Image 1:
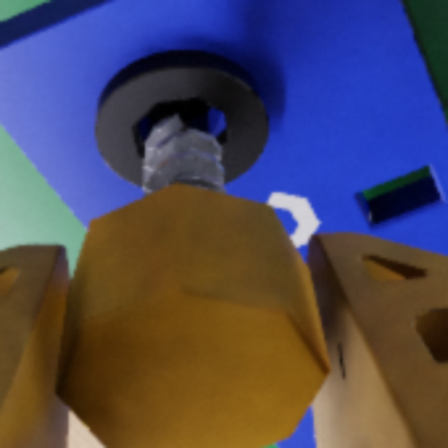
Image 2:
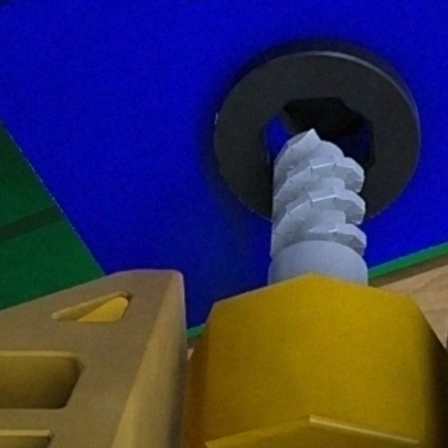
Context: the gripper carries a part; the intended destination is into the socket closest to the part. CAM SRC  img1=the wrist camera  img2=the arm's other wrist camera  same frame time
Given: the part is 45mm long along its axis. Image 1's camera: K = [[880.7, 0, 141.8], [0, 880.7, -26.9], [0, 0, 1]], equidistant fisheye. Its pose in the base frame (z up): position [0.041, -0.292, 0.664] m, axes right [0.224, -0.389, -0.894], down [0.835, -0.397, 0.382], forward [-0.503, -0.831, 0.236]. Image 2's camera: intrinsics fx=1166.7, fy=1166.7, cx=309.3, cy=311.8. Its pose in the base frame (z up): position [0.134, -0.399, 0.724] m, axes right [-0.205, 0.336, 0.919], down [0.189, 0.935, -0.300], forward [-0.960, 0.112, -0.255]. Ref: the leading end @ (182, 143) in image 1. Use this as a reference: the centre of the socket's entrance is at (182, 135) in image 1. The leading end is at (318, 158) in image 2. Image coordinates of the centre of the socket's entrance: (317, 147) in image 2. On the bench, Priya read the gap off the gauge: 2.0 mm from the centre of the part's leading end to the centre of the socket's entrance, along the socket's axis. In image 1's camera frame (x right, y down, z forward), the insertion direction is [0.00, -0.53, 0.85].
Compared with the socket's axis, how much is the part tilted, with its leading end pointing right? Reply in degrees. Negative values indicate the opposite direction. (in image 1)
0
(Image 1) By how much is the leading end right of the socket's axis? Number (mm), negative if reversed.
-0.1
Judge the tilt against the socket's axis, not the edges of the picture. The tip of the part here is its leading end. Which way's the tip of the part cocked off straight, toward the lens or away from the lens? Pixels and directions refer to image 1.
Away
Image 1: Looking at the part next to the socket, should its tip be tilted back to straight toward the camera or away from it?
Its tip should be tilted back toward the camera.
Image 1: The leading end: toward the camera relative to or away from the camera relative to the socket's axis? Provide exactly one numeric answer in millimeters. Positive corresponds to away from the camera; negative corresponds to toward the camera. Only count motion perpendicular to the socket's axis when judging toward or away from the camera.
-0.3
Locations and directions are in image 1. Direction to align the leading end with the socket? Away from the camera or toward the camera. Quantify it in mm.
Away, 0.3 mm
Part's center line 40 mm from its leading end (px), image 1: (191, 354)
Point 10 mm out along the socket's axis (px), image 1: (185, 187)
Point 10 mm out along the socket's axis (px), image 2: (316, 194)
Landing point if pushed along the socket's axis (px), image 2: (318, 149)
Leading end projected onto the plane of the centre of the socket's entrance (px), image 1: (181, 133)
